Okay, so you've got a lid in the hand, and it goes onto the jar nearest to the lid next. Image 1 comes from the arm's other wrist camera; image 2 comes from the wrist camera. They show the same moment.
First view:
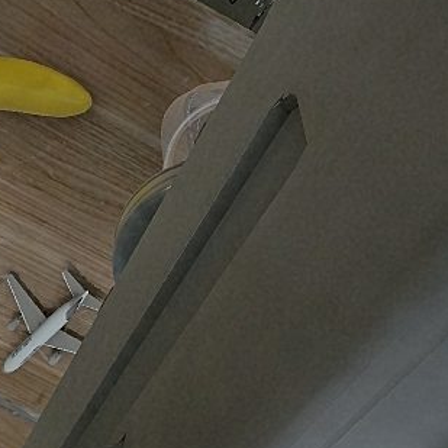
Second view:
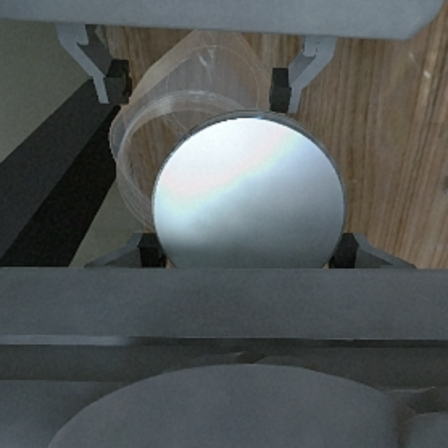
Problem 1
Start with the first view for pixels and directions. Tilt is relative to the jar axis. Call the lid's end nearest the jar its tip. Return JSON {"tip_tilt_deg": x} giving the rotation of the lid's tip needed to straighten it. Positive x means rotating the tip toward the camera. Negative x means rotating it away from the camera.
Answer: {"tip_tilt_deg": -6}

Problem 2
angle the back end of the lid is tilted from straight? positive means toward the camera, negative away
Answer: -6°

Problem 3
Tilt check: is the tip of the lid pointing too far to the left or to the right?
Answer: left

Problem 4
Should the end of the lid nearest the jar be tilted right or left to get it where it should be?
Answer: right

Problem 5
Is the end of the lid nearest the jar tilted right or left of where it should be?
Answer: left

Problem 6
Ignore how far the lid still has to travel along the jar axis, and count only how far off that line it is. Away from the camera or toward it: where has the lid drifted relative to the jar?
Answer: Away from it

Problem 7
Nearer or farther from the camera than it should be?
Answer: farther

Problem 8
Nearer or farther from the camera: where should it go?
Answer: nearer

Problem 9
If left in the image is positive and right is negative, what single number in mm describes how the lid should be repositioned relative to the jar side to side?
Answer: -13 mm

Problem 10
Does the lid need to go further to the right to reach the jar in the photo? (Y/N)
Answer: Y
